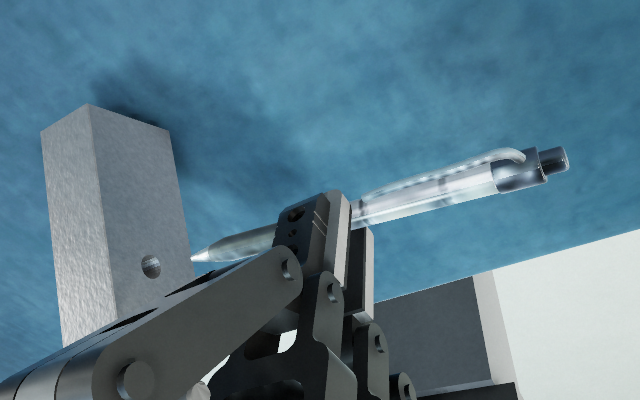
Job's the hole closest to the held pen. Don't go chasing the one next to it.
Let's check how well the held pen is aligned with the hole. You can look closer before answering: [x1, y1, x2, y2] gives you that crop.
[130, 200, 280, 350]
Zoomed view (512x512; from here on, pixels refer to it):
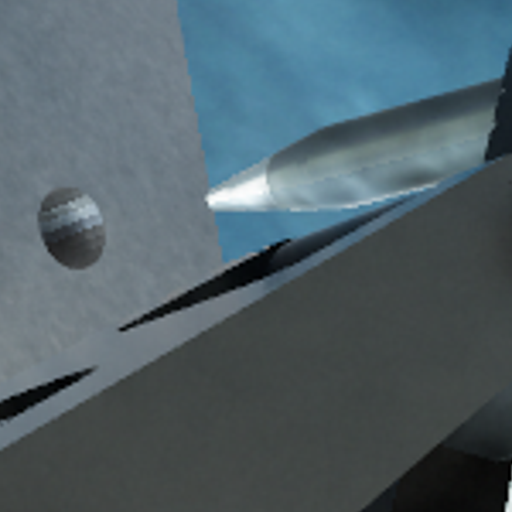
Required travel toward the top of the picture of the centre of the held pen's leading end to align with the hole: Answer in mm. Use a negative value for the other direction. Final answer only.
3.0
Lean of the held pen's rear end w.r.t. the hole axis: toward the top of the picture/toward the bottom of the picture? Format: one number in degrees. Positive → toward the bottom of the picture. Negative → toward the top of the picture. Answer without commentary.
4
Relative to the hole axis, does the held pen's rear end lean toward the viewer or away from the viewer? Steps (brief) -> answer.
If it were straight, the held pen would be seen about 51° from end-on
It's seen about 43° from end-on
Its rear end leans 51 - 43 = 8° toward the viewer, so its leading end points away from the viewer
Final answer: Toward
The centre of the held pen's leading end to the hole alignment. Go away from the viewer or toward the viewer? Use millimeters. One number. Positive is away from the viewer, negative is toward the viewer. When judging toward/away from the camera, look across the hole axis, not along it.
-2.1
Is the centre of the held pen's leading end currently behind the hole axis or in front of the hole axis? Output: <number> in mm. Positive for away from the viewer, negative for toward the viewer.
2.1
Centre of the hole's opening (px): [72, 227]
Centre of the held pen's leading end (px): [216, 199]
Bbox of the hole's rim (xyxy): [38, 186, 105, 269]
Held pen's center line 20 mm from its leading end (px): [335, 167]
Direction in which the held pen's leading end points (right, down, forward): [-0.82, 0.25, 0.52]
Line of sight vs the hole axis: 46°
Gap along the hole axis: 20.6 mm
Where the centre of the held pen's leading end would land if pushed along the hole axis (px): [92, 246]
